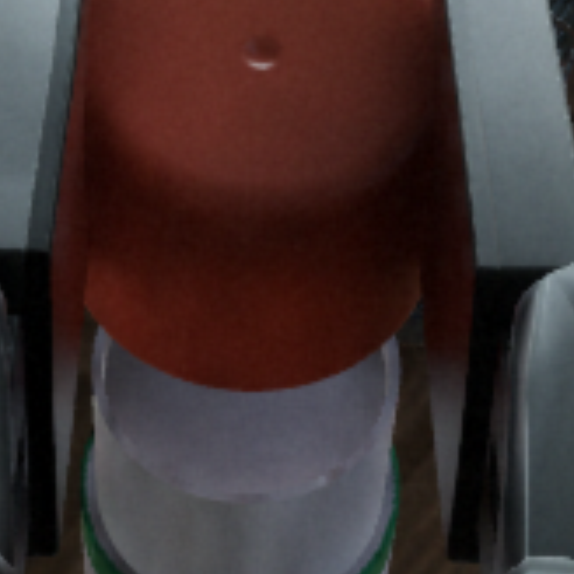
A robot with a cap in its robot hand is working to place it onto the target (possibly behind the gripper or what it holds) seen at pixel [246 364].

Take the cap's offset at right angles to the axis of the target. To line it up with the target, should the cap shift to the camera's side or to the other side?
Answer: the camera's side
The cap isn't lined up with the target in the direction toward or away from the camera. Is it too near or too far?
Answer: Too far
